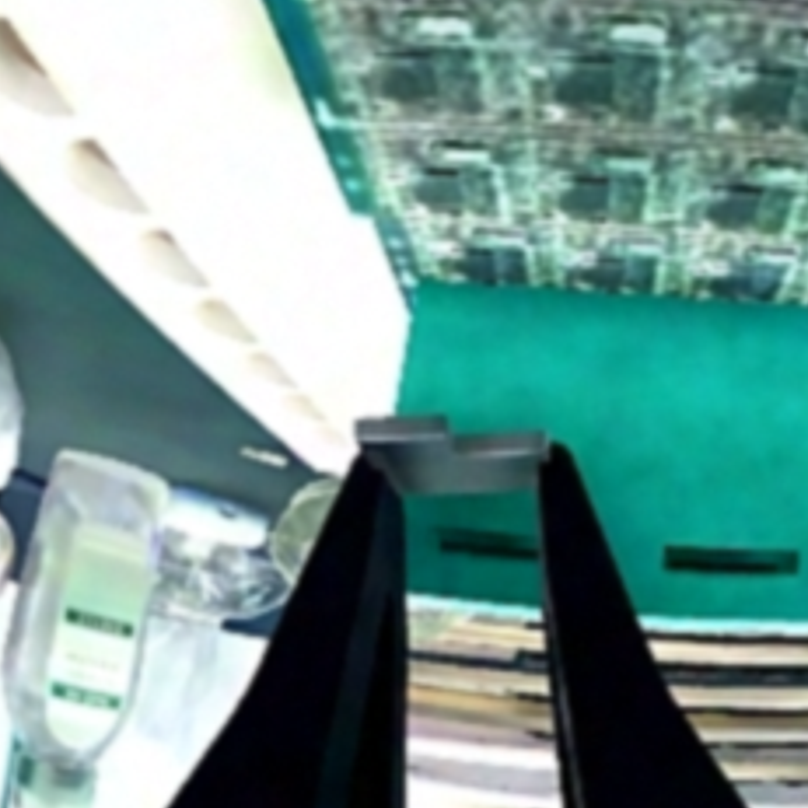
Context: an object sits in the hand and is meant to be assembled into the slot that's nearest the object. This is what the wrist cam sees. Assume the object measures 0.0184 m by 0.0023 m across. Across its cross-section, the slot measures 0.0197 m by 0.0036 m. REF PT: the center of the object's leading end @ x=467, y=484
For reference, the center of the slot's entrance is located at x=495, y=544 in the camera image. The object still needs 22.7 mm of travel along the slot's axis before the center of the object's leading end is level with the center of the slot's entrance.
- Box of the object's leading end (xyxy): [388, 470, 547, 497]
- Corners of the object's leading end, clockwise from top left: x=388, y=478, x=546, y=470, x=547, y=489, x=388, y=497
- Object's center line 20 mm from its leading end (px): x=450, y=426
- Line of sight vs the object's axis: 16°
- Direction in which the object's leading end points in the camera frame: [0.02, 0.51, 0.86]
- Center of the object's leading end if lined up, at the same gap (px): x=479, y=511
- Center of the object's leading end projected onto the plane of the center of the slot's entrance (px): x=484, y=522
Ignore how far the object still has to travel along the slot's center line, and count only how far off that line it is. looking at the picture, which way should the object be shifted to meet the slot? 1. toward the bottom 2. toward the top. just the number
1
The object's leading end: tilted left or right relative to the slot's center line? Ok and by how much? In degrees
Left, 2°
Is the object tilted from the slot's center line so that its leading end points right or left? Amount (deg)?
Left, 2°
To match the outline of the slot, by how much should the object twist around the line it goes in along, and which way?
Clockwise, 9°.
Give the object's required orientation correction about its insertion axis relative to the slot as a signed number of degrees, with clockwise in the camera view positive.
9°
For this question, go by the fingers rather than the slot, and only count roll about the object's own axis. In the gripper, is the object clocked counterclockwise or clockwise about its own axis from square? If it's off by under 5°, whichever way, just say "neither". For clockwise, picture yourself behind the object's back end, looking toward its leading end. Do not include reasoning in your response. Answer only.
neither
